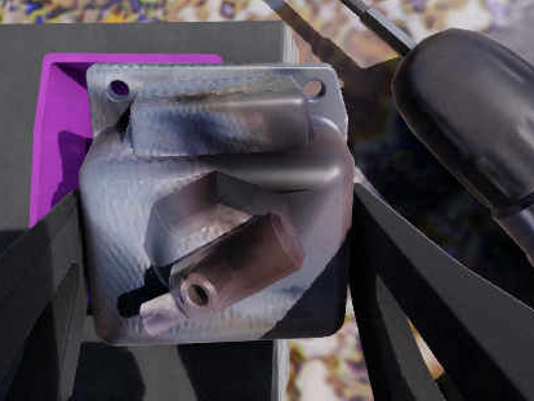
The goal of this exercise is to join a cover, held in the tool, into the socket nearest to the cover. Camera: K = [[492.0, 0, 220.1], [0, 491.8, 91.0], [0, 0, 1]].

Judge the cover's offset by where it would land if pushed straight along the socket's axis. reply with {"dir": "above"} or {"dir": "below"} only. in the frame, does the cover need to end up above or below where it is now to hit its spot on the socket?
{"dir": "above"}
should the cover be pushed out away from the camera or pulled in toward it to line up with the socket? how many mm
pushed out away from the camera, 31.4 mm
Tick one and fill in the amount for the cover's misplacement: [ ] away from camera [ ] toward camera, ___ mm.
Toward camera, 31.4 mm
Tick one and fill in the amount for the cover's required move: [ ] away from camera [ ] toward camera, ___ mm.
Away from camera, 31.4 mm
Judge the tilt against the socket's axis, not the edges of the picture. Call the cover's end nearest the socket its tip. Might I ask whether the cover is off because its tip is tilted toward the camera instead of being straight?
No
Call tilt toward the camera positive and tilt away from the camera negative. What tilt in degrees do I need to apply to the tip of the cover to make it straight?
+8°
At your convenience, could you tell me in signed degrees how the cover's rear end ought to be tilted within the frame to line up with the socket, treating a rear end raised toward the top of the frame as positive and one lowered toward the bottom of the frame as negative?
+25°
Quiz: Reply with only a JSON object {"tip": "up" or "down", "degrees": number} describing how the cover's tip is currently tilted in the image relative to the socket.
{"tip": "up", "degrees": 25}
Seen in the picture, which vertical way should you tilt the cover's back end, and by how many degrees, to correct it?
Up, 25°
